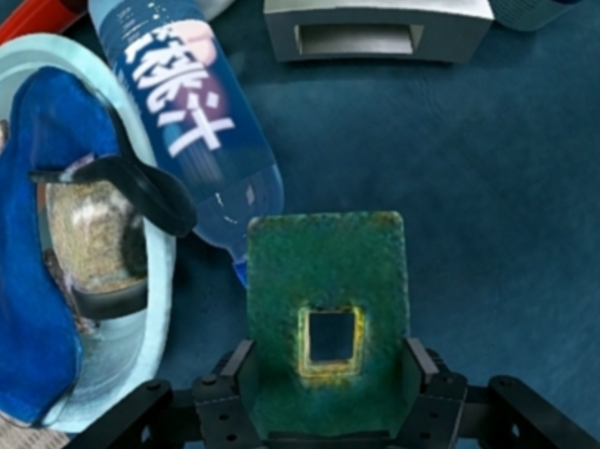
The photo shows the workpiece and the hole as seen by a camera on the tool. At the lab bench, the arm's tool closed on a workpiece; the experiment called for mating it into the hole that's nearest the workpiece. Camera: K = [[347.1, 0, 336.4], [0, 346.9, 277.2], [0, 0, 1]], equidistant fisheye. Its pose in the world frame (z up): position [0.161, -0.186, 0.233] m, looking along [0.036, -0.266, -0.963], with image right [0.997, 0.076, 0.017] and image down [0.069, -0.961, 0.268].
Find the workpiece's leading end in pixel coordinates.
[325, 218]
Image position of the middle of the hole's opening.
[358, 38]
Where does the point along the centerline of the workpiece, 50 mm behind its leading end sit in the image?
[329, 325]
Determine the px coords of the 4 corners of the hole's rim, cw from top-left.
[294, 25], [424, 25], [414, 53], [298, 54]
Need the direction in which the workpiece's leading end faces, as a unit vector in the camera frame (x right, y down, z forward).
[-0.03, -1.00, 0.08]
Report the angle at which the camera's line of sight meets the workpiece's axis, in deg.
76 degrees
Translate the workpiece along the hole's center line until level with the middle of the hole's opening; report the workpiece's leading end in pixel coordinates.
[319, 39]
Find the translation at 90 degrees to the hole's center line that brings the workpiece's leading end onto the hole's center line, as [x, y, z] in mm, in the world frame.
[22.5, 2.6, -0.4]
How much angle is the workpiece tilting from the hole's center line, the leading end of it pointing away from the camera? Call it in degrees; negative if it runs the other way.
4
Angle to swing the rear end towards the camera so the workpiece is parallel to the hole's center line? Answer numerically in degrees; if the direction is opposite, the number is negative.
-4
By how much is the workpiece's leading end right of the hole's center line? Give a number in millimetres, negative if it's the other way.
-23
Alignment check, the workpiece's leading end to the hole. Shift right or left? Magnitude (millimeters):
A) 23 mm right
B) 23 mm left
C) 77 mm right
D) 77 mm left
A
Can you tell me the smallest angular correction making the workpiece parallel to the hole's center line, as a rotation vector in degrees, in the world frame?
[4, 1, 1]
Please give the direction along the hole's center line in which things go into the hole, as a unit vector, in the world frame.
[-0.11, 0.95, -0.28]
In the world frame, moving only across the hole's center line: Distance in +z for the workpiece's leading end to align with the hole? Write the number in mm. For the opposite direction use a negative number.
0
